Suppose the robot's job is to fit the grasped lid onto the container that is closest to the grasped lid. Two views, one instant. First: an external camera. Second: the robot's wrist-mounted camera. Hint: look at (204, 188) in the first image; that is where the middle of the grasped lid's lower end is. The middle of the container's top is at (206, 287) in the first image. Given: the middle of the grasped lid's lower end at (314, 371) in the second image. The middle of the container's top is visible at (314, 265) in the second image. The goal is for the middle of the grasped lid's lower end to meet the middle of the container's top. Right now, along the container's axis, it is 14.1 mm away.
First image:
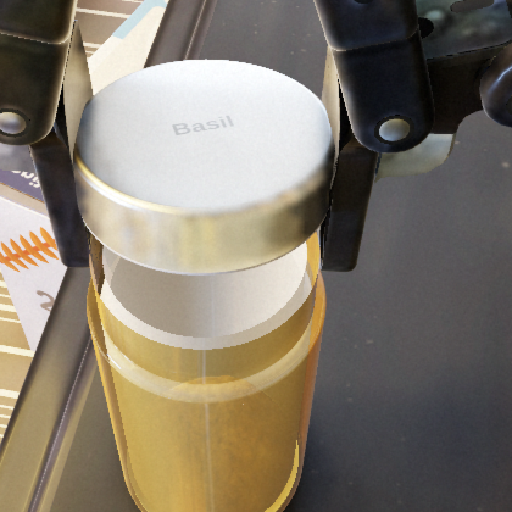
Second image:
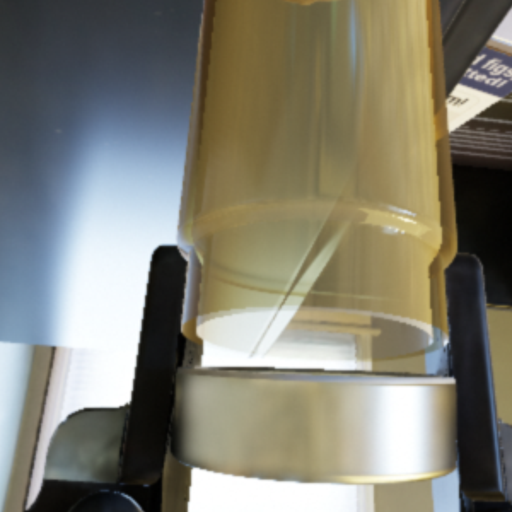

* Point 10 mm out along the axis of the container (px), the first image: (205, 254)
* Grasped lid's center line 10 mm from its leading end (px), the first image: (203, 141)
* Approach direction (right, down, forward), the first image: [0.00, 0.62, 0.79]
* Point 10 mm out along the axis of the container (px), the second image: (313, 329)
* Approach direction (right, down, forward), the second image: [0.05, -0.89, 0.45]
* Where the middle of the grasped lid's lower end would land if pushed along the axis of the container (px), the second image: (315, 285)
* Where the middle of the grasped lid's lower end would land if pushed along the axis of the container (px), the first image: (206, 237)

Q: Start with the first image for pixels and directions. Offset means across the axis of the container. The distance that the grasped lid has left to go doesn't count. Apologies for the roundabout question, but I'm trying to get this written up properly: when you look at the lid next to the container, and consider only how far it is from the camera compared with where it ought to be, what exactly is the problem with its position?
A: It's too far from the camera

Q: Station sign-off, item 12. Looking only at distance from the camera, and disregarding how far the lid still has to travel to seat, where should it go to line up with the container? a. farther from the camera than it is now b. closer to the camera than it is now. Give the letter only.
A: b

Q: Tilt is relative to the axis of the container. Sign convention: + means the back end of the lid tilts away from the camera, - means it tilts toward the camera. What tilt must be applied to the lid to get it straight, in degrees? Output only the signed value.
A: -10

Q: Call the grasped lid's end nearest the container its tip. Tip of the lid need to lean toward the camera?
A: No

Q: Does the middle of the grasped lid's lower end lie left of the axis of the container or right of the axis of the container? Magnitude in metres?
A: 0.0004 m right

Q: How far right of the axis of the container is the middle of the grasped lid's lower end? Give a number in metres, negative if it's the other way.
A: 0.0004
